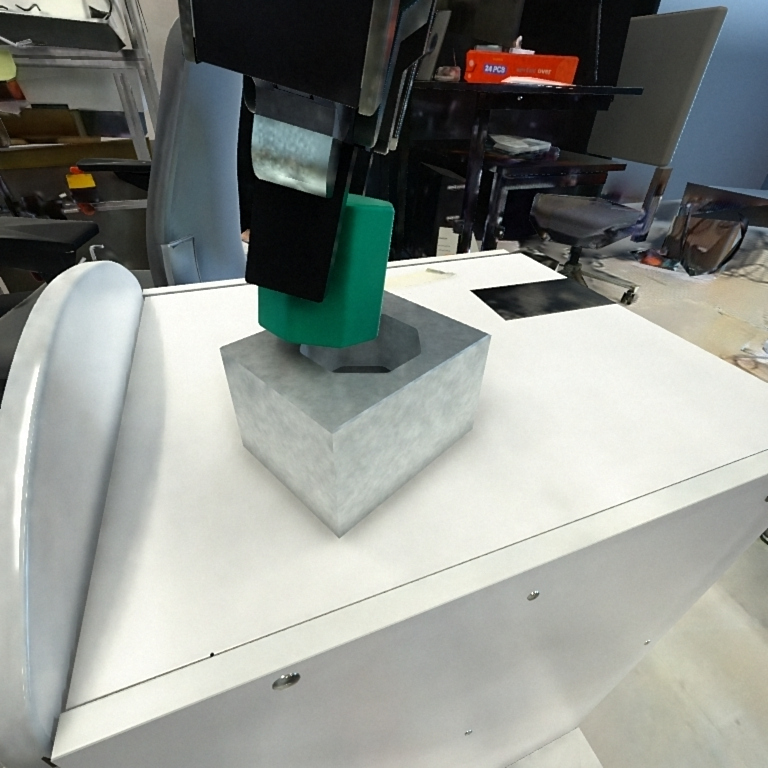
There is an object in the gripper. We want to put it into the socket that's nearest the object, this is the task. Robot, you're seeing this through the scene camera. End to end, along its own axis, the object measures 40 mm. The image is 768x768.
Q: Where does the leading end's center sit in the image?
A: (320, 324)
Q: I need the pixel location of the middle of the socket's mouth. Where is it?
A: (360, 339)
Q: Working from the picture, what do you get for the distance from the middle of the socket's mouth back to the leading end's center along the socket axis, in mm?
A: 5 mm
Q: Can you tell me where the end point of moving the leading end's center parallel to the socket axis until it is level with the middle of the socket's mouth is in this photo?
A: (321, 338)
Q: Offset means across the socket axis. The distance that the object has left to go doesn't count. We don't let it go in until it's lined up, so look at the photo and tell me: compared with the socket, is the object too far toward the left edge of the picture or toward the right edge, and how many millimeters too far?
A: Toward the left edge, 14 mm
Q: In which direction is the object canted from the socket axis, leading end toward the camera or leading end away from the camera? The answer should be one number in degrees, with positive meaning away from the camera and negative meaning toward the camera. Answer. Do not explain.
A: -7
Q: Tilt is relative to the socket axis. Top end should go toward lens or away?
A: toward
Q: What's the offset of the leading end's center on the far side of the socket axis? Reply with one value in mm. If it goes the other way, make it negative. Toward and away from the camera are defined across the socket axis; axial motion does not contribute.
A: +2
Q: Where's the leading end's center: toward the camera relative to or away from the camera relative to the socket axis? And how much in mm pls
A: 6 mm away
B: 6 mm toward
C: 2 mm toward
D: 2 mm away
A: D
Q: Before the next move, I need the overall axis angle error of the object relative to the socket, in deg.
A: 10°
